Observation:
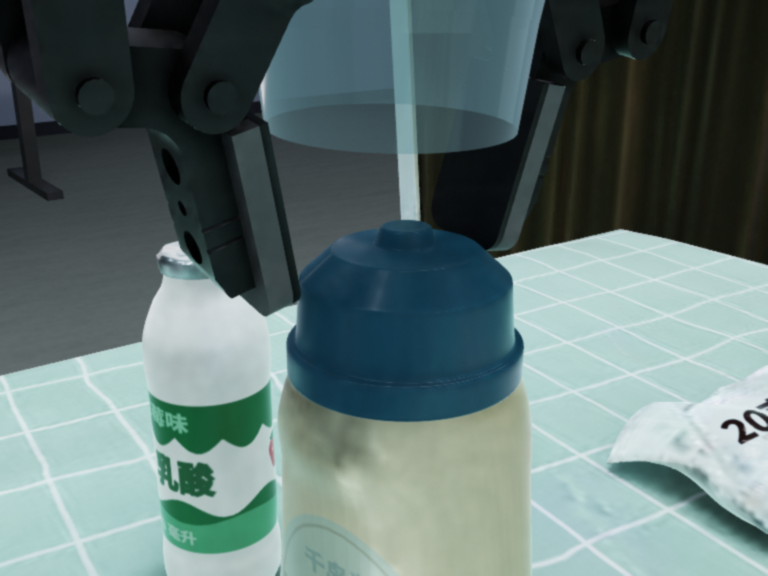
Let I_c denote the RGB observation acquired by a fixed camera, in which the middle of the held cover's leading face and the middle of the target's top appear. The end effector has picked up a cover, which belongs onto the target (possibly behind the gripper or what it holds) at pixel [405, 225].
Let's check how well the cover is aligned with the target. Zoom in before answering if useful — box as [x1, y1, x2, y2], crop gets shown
[180, 0, 530, 350]
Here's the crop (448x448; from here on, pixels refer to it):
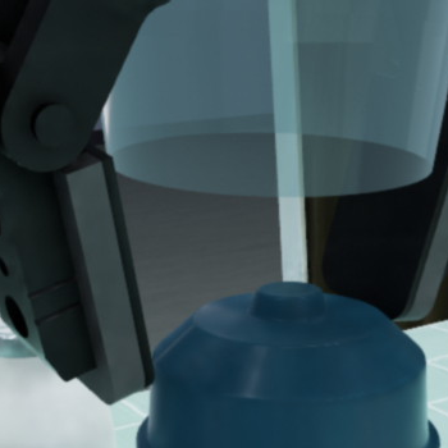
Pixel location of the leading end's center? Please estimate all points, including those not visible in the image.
(270, 160)
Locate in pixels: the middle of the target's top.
(288, 288)
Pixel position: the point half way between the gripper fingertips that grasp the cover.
(245, 339)
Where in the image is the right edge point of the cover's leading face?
(432, 165)
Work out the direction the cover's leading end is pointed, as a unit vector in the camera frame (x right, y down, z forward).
[-0.02, 0.93, 0.37]
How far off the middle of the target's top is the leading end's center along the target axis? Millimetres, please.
20 mm
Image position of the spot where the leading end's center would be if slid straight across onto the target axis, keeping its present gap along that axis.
(288, 160)
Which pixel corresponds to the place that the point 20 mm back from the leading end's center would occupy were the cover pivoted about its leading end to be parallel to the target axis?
(269, 19)
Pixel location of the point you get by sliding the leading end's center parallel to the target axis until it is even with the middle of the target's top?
(270, 288)
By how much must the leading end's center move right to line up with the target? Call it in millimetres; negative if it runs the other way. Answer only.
3
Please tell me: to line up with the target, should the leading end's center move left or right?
right
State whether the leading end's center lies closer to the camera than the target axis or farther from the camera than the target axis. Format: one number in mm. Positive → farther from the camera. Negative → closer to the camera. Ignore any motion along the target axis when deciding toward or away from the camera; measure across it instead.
0
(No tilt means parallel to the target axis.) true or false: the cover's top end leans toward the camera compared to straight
true
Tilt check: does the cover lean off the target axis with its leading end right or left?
left
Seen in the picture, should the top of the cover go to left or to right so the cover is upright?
left
